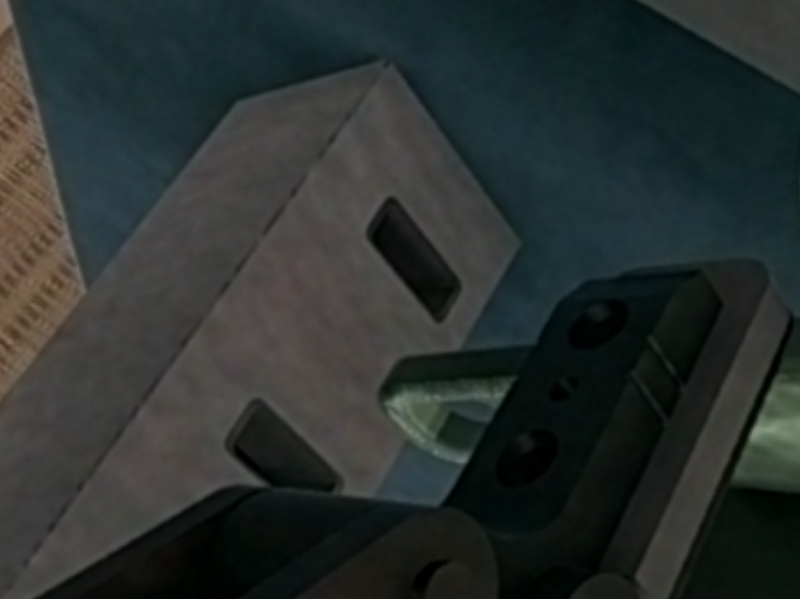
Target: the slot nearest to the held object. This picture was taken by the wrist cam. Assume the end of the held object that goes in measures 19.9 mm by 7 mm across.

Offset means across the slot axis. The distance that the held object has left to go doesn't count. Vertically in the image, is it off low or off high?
High
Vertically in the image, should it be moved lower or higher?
Lower
